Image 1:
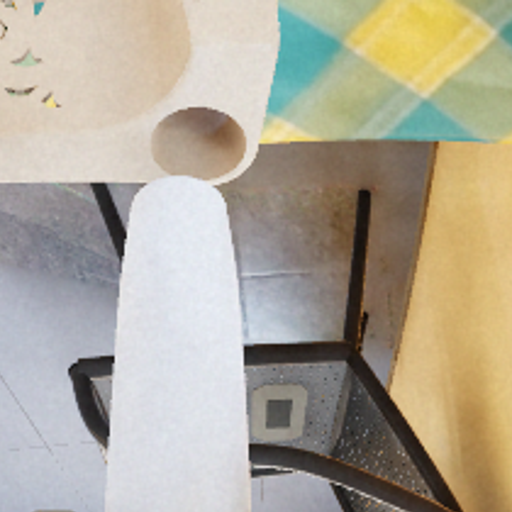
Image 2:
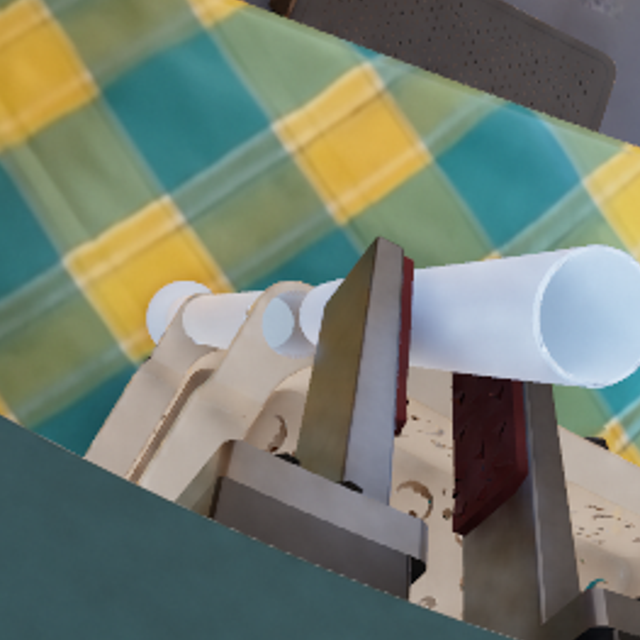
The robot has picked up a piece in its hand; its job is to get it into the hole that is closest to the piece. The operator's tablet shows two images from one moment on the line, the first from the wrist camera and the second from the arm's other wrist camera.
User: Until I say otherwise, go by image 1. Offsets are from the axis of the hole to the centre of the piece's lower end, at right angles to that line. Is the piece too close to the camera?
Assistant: No.
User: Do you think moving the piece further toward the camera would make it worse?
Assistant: No
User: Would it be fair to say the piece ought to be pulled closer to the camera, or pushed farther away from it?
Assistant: pulled
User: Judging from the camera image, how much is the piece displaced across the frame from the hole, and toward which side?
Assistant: 3.5 mm toward the left
